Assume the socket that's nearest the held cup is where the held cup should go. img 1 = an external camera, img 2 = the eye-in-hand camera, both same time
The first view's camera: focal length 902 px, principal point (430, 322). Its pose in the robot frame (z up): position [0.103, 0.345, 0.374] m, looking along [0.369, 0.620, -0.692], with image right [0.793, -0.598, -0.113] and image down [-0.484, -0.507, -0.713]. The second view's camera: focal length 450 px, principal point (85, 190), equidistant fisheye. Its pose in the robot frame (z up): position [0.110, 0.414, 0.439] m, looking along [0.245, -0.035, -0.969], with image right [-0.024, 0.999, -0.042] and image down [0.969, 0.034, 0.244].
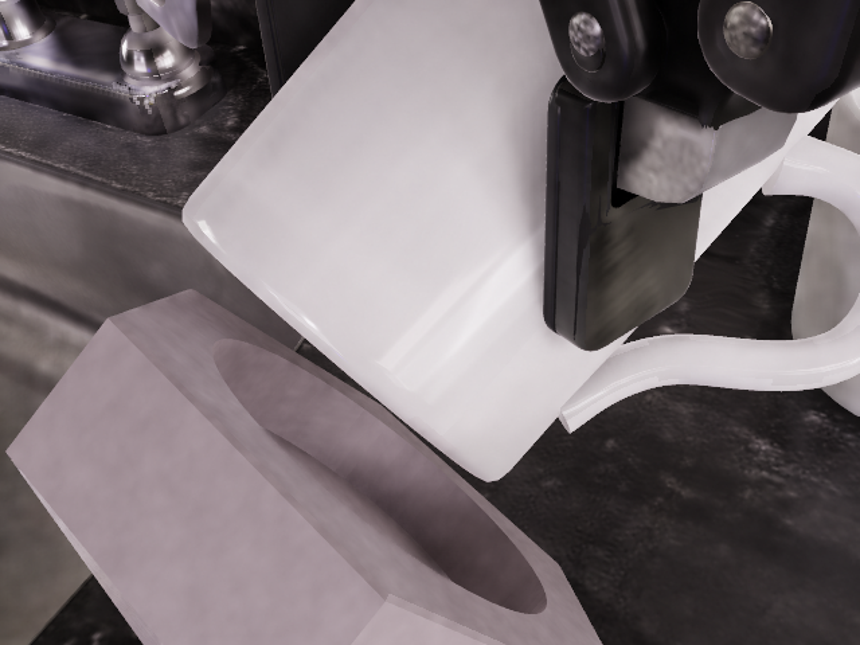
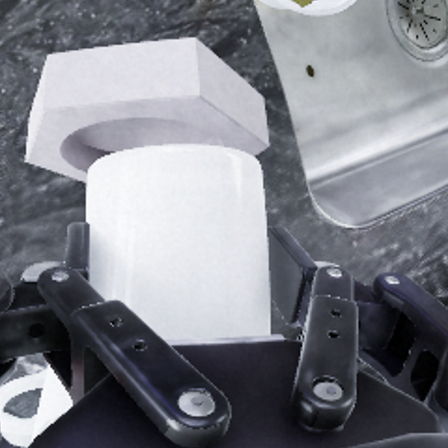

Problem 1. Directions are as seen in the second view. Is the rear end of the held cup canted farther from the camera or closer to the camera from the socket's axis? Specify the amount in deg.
farther, 6°
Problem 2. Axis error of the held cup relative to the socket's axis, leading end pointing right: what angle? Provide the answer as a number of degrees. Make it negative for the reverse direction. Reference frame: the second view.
-1
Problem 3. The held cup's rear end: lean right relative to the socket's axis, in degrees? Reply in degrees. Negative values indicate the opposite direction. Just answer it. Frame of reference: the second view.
+1
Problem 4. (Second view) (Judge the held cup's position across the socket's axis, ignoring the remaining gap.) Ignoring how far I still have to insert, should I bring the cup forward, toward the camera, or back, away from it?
I should bring it back.
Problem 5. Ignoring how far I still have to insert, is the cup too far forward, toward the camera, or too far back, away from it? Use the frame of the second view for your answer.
It's too far forward.
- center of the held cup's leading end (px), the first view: (336, 353)
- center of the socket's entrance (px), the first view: (383, 466)
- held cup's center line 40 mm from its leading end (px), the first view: (495, 169)
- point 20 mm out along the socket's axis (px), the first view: (457, 373)
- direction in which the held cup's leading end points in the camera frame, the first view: [-0.65, 0.76, -0.06]
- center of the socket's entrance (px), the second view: (142, 154)
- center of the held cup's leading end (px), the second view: (174, 167)
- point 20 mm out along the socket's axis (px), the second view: (142, 200)
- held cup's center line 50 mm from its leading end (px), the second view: (176, 299)
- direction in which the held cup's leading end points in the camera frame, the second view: [0.01, -0.98, 0.19]
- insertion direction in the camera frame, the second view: [0.04, -0.95, 0.30]
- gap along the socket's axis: 11 mm
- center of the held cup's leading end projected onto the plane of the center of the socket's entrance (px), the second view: (173, 141)
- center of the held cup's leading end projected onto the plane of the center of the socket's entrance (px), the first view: (295, 405)
